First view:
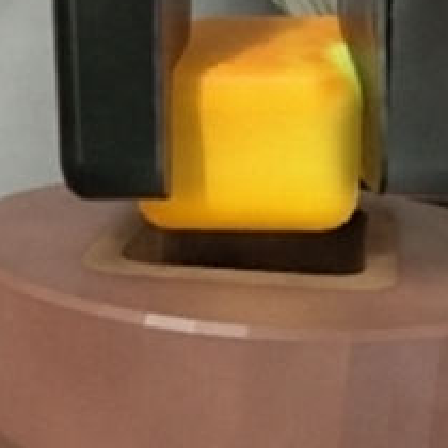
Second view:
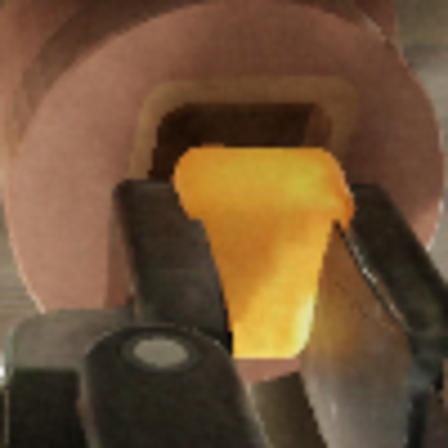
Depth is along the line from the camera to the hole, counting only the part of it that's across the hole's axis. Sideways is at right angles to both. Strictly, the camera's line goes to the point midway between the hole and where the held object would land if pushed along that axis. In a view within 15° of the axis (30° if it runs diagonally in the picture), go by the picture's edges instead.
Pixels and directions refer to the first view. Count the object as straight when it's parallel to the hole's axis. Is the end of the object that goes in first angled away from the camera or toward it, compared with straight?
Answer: away
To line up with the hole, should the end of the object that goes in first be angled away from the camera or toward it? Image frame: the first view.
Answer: toward
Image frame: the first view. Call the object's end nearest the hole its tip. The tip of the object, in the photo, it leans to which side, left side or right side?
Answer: right
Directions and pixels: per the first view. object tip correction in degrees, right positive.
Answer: -4
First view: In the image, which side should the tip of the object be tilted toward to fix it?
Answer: Left
